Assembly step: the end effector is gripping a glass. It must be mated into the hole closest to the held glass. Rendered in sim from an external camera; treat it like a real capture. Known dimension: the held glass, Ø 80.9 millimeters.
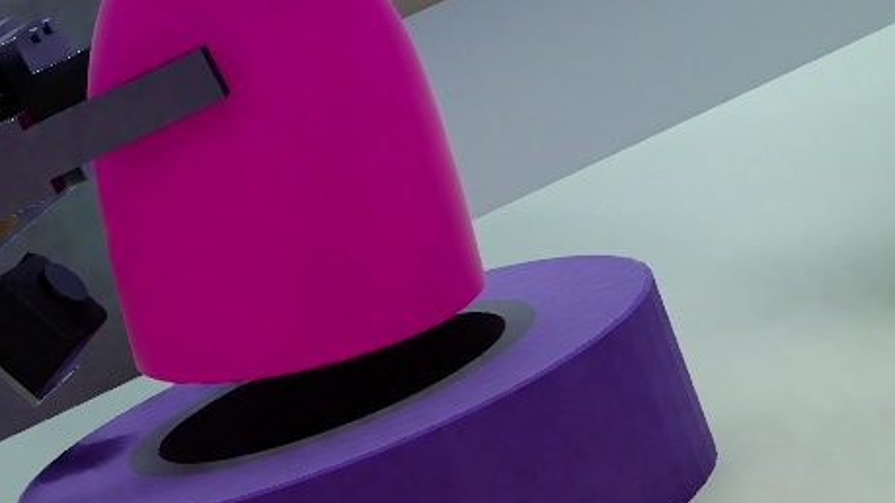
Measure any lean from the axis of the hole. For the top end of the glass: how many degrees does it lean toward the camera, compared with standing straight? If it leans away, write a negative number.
+3°
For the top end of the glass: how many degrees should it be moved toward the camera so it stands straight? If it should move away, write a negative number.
-3°
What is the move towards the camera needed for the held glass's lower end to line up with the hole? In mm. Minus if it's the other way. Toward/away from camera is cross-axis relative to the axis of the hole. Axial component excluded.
-1
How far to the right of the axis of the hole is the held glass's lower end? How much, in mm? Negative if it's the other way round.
1
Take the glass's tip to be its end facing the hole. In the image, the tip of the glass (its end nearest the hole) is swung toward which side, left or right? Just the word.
left
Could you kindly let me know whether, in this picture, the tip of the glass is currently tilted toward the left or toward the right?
The tip is tilted toward the left.
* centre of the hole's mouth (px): [331, 386]
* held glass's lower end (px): [311, 323]
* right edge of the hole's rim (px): [504, 319]
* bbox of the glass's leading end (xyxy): [136, 263, 485, 385]
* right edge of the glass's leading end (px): [485, 277]
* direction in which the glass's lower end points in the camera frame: [0.24, 0.94, 0.25]
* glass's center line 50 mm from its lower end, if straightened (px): [232, 117]
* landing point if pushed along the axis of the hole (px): [335, 385]
